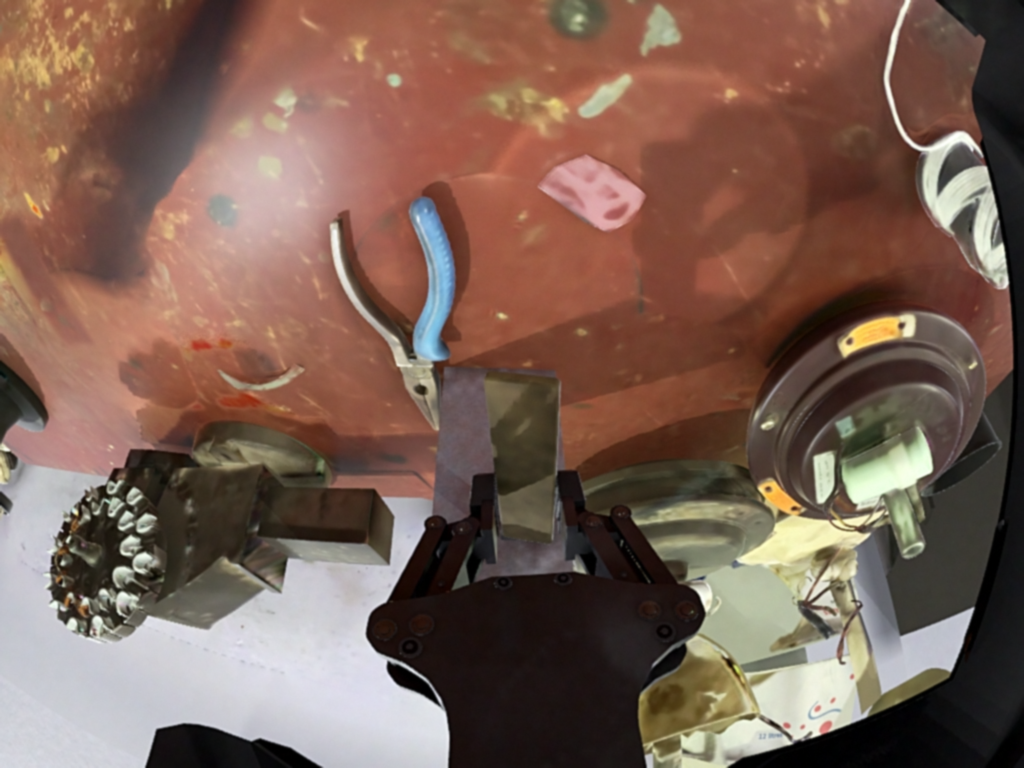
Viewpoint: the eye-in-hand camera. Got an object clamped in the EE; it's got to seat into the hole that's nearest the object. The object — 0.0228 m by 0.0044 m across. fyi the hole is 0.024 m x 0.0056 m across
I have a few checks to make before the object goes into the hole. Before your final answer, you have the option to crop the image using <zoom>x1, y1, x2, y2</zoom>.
<zoom>420, 410, 630, 620</zoom>
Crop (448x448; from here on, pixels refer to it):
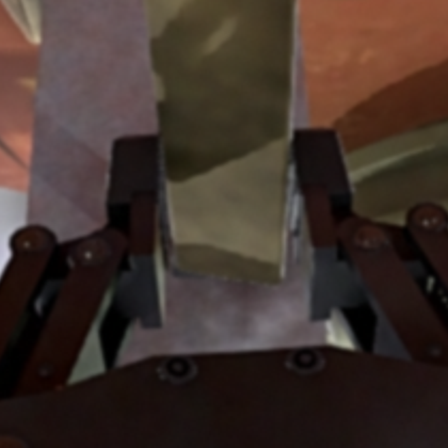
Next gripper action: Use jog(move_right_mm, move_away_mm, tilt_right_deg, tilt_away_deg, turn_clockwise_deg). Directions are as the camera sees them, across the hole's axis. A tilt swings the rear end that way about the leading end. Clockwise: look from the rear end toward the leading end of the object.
jog(-1.3, 4.0, 9, -8, -14)
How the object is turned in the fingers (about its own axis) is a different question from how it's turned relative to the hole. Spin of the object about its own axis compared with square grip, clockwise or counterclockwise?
clockwise
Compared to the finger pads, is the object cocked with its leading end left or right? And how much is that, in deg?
right, 1 degree
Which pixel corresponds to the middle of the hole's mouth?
(224, 266)
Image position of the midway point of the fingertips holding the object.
(225, 153)
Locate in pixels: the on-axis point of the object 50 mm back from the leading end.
(224, 132)
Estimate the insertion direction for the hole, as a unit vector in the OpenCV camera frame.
[-0.07, 0.62, 0.78]
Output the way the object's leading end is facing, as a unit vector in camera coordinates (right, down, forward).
[0.04, 0.75, 0.66]
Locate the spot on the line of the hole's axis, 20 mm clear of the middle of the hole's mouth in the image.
(234, 234)
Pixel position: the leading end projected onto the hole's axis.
(228, 253)
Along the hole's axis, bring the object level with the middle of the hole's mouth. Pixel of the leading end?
(225, 284)
